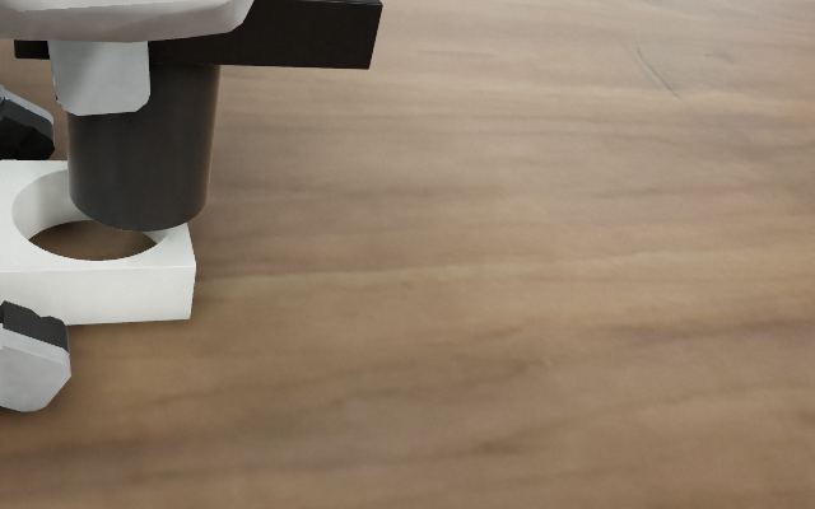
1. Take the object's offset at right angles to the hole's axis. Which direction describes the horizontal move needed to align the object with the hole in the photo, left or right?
Left

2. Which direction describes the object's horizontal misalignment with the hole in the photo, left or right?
Right
